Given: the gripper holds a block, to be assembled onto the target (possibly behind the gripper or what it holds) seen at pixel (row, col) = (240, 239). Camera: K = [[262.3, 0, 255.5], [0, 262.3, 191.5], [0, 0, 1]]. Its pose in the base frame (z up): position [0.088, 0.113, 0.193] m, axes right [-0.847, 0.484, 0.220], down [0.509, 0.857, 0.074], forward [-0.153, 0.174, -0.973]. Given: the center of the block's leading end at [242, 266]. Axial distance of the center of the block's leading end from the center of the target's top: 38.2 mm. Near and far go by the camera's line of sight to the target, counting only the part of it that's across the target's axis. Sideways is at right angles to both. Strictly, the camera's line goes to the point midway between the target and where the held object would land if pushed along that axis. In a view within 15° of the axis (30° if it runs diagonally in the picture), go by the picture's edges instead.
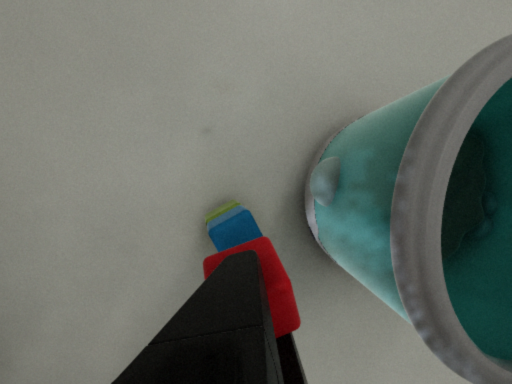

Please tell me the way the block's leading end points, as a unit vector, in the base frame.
[-0.14, -0.36, -0.92]
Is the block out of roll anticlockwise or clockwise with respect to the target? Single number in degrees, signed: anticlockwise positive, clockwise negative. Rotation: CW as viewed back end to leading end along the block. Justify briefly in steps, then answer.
Across its leading end, its midline runs from [211, 278] to [272, 255]
Matched to the target, that would run from [213, 281] to [271, 251]
So it's rolled about 8° clockwise
So: -8
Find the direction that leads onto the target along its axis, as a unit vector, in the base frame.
[0.00, 0.00, -1.00]
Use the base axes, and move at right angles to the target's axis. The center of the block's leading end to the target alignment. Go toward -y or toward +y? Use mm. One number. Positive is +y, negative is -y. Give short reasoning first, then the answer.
Move to the right ≈ 4.4 mm, along [-1.00, 0.03, 0.00]
Move further from the camera ≈ 2.2 mm, along [0.03, 1.00, 0.00]
y: 4.4 × 0.03 + 2.2 × 1.0 = 2.3 mm
So: 2.3
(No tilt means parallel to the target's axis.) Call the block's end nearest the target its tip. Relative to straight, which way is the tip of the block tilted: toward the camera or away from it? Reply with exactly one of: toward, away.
toward
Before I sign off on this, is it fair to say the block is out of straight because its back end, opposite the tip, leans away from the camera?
Yes
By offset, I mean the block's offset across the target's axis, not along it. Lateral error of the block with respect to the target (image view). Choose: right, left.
Left
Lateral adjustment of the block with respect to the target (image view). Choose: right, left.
Right
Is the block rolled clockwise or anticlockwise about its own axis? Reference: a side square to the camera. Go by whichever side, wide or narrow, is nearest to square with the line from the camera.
anticlockwise
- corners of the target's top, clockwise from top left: [208, 232], [248, 209], [269, 248], [230, 271]
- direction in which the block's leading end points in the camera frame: [-0.25, -0.45, 0.86]
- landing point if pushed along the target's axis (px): [230, 241]
